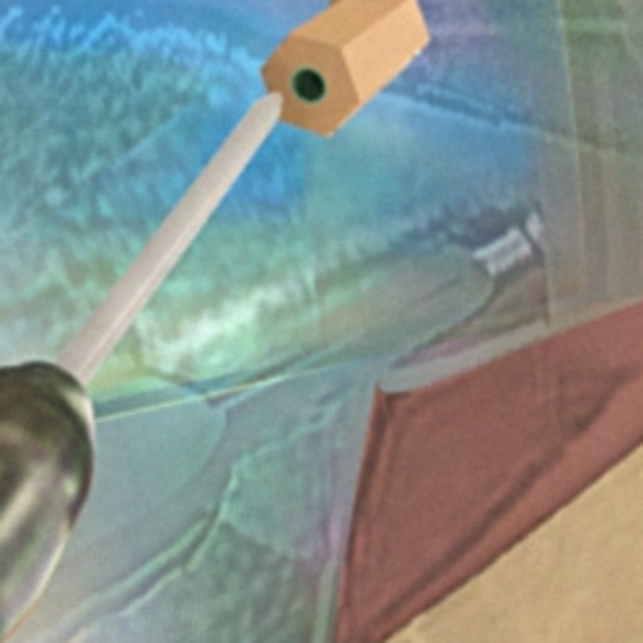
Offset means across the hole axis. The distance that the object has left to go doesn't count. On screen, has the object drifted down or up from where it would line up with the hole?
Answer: Down
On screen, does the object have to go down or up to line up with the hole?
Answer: Up
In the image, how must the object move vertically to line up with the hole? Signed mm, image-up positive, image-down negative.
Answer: +3.5 mm
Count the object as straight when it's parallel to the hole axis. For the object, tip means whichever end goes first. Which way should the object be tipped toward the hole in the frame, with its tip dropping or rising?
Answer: dropping
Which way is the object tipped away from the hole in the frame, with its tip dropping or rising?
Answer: rising
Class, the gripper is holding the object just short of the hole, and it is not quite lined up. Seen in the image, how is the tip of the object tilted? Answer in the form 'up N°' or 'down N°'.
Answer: up 11.6°
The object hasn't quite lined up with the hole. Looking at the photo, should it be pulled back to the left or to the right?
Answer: It should be pulled back to the right.
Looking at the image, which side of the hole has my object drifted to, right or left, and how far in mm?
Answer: Left, 5.4 mm
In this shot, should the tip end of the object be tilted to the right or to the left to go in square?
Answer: It should be tilted to the right.
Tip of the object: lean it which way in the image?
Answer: Right
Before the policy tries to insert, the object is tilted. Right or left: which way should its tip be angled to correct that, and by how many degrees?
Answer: Right, 4.2 degrees
